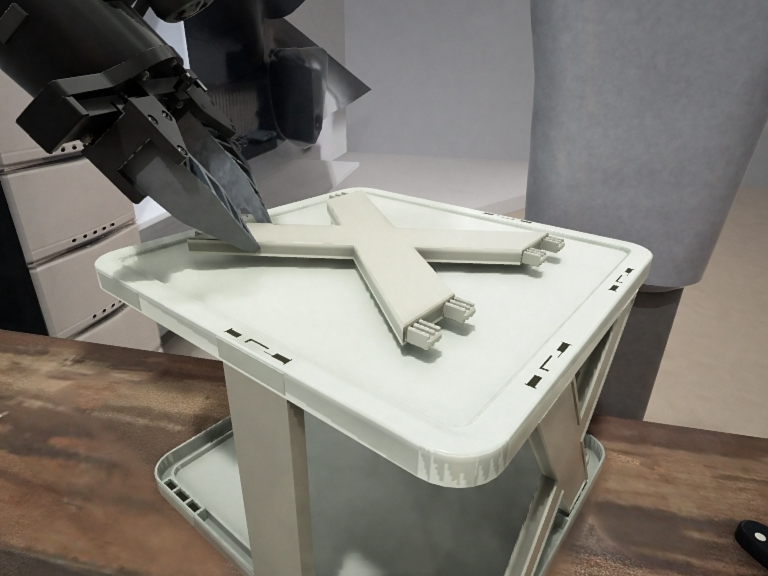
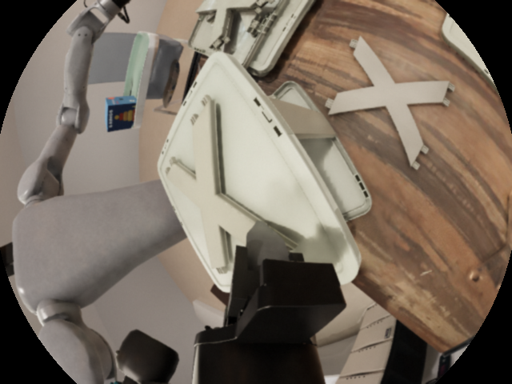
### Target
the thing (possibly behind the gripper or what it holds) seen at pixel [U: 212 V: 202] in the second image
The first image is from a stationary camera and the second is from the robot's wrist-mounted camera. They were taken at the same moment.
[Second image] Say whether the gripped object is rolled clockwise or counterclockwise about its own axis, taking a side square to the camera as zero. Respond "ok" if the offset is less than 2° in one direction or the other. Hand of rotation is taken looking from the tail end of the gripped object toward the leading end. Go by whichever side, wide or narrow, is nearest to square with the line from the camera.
counterclockwise
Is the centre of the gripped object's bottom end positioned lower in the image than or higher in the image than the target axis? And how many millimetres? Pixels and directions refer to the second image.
higher, 1.5 mm
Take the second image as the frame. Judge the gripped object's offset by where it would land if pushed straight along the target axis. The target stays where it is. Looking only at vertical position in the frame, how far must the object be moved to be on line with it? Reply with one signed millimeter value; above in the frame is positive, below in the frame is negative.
-1.5 mm
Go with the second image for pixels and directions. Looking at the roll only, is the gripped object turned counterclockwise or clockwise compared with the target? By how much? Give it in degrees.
0°
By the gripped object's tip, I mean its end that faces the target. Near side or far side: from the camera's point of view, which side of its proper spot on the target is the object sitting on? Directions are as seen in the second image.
Near side
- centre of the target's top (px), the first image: (386, 252)
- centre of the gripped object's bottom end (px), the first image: (375, 249)
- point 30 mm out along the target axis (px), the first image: (387, 204)
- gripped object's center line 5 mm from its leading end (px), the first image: (375, 241)
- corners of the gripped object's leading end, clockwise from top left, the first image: (179, 248), (351, 198), (563, 250), (424, 355)
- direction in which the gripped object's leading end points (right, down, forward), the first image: [-0.02, 0.90, 0.43]
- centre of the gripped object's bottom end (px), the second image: (213, 200)
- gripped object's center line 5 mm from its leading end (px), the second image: (209, 201)
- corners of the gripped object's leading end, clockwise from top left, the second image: (211, 93), (304, 255), (219, 272), (168, 170)
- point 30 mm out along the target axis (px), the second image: (191, 210)
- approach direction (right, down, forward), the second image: [0.62, -0.27, 0.74]
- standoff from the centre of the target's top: 4.8 mm
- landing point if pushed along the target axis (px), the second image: (216, 199)
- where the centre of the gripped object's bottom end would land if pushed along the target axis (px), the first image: (375, 257)
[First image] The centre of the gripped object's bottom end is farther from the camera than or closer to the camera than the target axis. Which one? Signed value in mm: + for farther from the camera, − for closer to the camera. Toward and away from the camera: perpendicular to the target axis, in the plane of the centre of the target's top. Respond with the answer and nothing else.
-7.5
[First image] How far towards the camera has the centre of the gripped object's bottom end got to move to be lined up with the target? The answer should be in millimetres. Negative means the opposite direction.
-7.5
